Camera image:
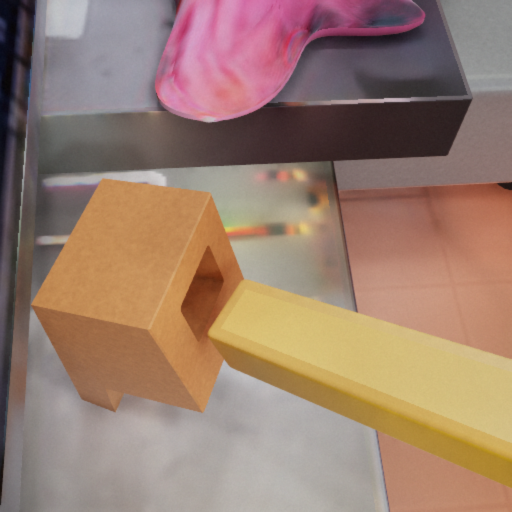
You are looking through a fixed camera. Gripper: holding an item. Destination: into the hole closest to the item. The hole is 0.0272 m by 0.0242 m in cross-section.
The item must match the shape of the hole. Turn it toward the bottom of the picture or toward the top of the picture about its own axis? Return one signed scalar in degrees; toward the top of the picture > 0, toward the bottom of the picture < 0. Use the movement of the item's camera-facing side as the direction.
1
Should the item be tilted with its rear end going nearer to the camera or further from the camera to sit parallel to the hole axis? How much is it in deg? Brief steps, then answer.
If it were straight, the item would be seen about 69° from end-on
It's seen about 58° from end-on
Its rear end leans 69 - 58 = 11° nearer to the camera, so its leading end points further from the camera
So: further, 11°
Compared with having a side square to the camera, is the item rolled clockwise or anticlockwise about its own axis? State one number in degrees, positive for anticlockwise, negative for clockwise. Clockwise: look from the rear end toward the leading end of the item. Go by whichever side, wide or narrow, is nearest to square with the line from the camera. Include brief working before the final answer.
Across its leading end, its midline runs from (215, 351) to (251, 294)
Square to the camera, that would run from (221, 355) to (245, 289)
So it's rolled about 22° clockwise
So: -22
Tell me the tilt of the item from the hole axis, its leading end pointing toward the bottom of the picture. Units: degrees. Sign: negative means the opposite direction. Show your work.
Leading end at (233, 322)
50 mm back along its center line: (361, 369)
If it were straight, that would be at (375, 350)
The difference has a component of 19.7 px toward the bottom of the picture
At about 3.17 px/mm, that's 19.7 / 3.17 = 6.2 mm
Its rear end leans asin(6.2 / 50) = 7° that way, so its leading end points toward the top of the picture
So: -7
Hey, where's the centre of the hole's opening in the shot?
(203, 294)
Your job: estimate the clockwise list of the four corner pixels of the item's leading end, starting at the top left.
(240, 276), (261, 311), (227, 367), (203, 334)
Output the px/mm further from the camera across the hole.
1.1
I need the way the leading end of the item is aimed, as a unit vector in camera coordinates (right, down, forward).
[-0.81, -0.24, 0.53]
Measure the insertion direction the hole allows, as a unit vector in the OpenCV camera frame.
[-0.93, -0.15, 0.34]
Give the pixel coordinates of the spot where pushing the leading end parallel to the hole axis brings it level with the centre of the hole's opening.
(201, 316)
